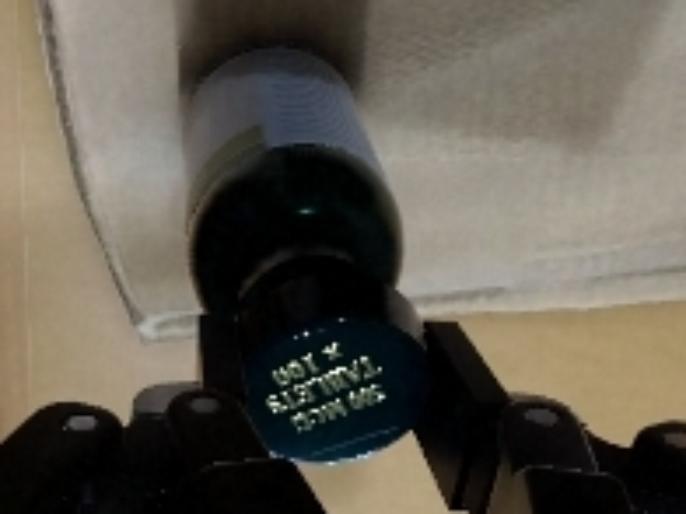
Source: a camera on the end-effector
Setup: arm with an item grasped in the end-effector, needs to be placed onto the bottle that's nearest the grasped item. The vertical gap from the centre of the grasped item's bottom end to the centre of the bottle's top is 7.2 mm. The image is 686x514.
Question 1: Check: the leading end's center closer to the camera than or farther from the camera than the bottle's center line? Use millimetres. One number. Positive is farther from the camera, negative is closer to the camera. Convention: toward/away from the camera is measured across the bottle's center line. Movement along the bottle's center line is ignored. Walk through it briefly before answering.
Leading end at [323, 351], bottle at [308, 320]
Gap along the axis ≈ 7.2 mm
Pushed straight on, it lands at [318, 331]
Its miss has a component of 13.3 px farther from the camera
Scale that way ≈ 3.94 px/mm
Offset = 13.3 / 3.94 = 3.4 mm
Final answer: 3.4
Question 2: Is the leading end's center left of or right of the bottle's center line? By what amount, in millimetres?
right, 1.5 mm
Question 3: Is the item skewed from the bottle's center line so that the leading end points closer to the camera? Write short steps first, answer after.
If it were straight, the item would be seen about 37° from end-on
It's seen about 42° from end-on
Its tail end leans 42 - 37 = 5° farther from the camera, so its leading end points closer to the camera
Final answer: yes
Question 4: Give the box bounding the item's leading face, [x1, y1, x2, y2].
[226, 270, 423, 419]
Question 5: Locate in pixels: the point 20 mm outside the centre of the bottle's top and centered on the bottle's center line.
[321, 379]
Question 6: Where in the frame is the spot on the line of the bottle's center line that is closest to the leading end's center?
[313, 340]
